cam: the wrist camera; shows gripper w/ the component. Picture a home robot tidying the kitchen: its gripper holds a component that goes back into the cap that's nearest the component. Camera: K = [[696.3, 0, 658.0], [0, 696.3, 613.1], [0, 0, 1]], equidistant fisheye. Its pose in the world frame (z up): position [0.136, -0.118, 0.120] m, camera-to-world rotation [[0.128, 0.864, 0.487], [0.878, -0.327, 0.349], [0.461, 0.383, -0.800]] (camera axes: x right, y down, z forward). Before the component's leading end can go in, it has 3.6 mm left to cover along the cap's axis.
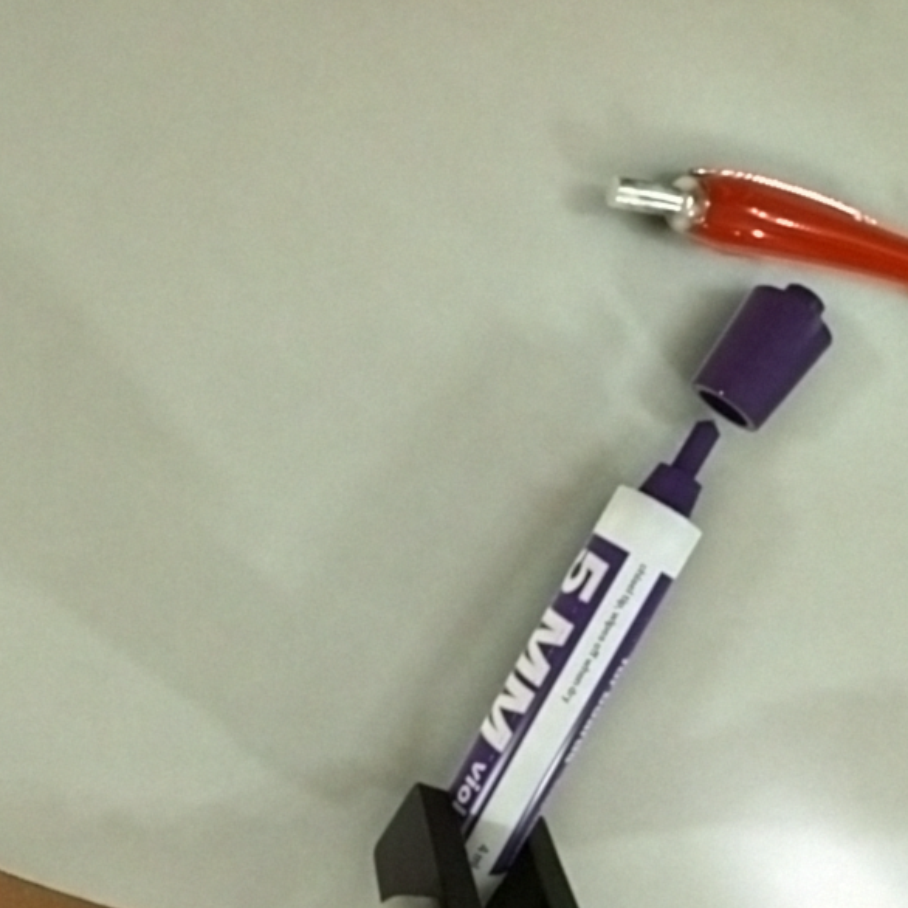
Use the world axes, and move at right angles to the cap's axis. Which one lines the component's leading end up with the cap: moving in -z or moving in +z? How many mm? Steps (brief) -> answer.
Move right ≈ 0.1 mm, along [0.65, 0.56, 0.52]
Move away from the camera ≈ 3.8 mm, along [0.39, 0.34, -0.86]
z: 0.1 × 0.52 + 3.8 × -0.86 = -3.2 mm
Answer: 3.2 mm -z
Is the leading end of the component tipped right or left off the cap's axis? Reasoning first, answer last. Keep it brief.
Leading end at (714, 419)
50 mm back along its center line: (574, 658)
If it were straight, that would be at (553, 642)
The difference has a component of 26.0 px right
At about 5.53 px/mm, that's 26.0 / 5.53 = 4.7 mm
Its tail end leans asin(4.7 / 50) = 5° that way, so its leading end points left
Answer: Left
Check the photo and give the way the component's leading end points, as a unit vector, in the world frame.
[-0.70, 0.71, -0.07]
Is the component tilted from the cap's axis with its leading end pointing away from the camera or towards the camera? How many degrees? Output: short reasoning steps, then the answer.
If it were straight, the component would be seen about 78° from end-on
It's seen about 76° from end-on
Its tail end leans 78 - 76 = 2° towards the camera, so its leading end points away from the camera
Answer: 2° away
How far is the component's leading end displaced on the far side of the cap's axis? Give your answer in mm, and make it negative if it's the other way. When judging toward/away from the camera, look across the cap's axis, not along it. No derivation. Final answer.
-3.8
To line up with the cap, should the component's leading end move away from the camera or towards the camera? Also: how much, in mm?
3.8 mm away
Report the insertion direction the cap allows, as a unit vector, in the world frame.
[-0.65, 0.76, 0.01]
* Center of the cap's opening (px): (723, 408)
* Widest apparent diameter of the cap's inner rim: 60 px
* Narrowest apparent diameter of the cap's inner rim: 14 px
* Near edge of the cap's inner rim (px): (727, 402)
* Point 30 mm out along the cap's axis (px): (629, 537)
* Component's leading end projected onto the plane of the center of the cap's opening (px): (725, 404)
